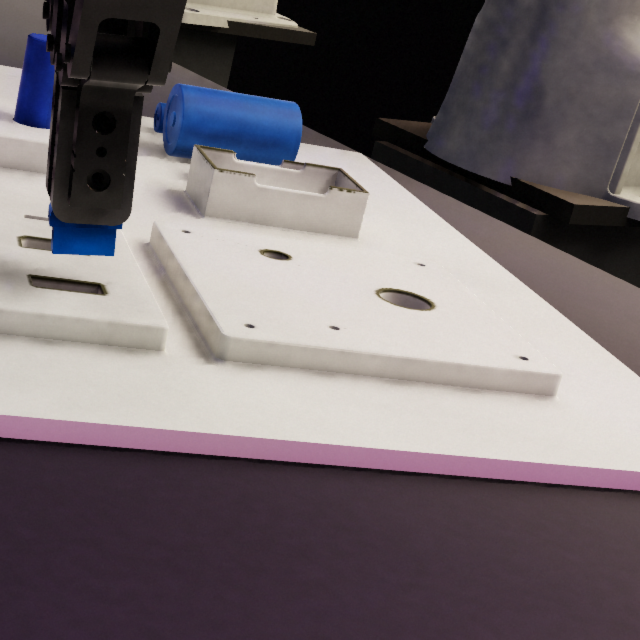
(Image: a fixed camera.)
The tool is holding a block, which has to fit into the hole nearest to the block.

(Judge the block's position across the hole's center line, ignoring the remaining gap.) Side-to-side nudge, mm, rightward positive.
-2.5 mm

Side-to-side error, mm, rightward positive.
2.5 mm

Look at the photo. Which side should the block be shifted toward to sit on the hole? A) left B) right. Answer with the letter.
A

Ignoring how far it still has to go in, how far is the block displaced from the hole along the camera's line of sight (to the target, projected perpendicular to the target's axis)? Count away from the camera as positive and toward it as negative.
+3.4 mm

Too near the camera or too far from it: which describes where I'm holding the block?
Too far from it.

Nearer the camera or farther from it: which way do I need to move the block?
Nearer the camera.

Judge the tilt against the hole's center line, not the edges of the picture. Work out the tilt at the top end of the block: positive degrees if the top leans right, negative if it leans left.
-5°
